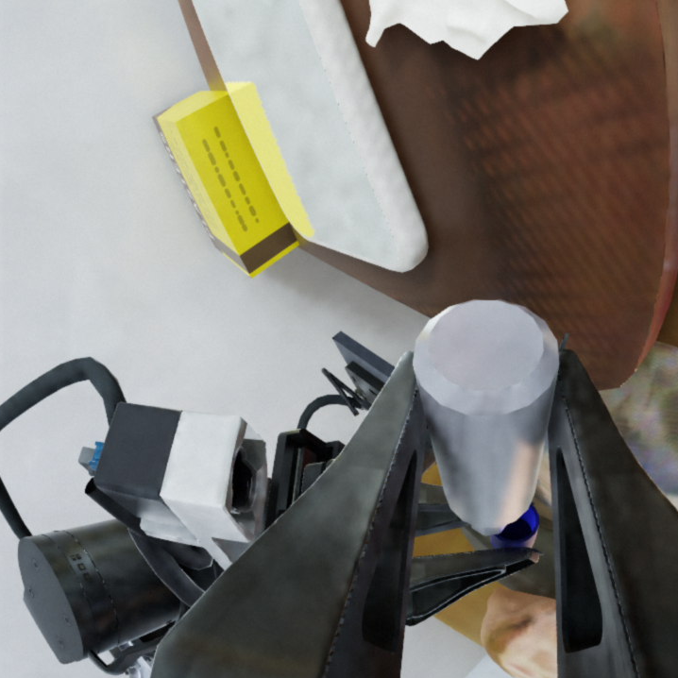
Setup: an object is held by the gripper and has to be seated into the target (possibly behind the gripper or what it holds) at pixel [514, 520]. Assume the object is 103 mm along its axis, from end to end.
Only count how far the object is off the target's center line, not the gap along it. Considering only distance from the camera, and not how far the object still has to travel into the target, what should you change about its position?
Move it farther from the camera
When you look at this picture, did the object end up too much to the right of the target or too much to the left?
left
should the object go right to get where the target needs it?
yes
